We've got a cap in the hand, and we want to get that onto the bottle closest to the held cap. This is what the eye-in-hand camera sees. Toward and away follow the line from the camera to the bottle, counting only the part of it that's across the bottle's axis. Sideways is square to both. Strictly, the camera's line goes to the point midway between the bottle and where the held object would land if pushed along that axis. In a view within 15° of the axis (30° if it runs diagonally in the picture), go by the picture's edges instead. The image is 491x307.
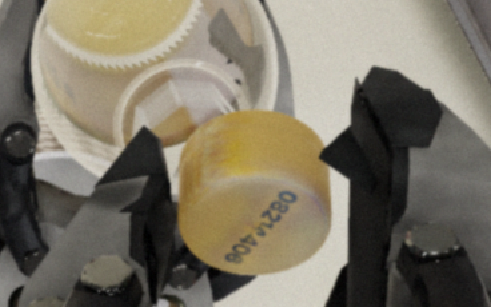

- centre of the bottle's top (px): [194, 153]
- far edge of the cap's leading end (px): [284, 210]
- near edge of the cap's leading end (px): [221, 113]
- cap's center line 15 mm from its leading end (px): [254, 220]
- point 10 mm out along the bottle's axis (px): [203, 172]
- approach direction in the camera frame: [-0.23, -0.38, 0.90]
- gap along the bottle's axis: 13 mm
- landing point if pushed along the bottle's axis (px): [240, 140]

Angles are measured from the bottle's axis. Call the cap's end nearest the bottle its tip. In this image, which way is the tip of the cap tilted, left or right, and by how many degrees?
Right, 19 degrees

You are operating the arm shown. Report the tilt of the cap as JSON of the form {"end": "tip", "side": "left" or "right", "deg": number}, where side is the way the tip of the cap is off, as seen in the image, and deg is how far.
{"end": "tip", "side": "right", "deg": 19}

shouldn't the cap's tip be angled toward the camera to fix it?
no
